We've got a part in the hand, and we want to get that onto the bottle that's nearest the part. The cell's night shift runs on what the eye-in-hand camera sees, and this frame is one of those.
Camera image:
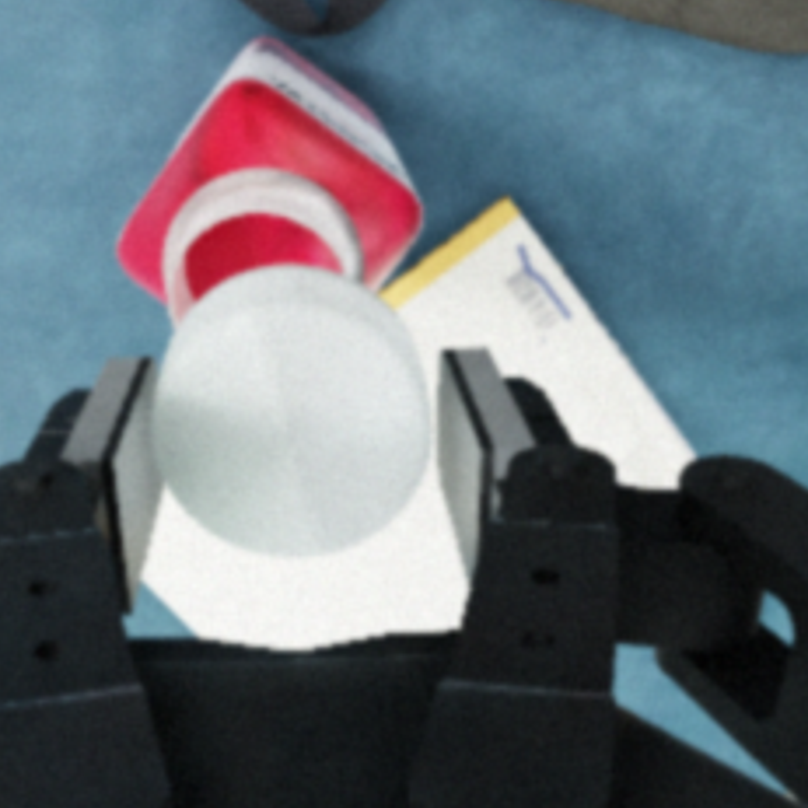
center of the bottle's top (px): (260, 299)
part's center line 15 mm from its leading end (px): (292, 430)
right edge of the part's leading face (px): (425, 394)
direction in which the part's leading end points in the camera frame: [0.00, -0.23, 0.97]
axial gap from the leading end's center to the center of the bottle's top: 31.4 mm
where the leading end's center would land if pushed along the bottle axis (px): (292, 323)
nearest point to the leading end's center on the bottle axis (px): (255, 362)
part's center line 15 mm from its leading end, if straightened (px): (293, 431)

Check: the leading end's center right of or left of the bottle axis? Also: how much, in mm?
right, 6.1 mm

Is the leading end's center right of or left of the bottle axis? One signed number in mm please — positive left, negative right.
-6.1

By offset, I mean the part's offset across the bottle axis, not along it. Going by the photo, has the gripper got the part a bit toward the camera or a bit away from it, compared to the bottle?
A bit away from the camera, 4.4 mm.

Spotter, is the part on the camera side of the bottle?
No
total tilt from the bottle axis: 1°
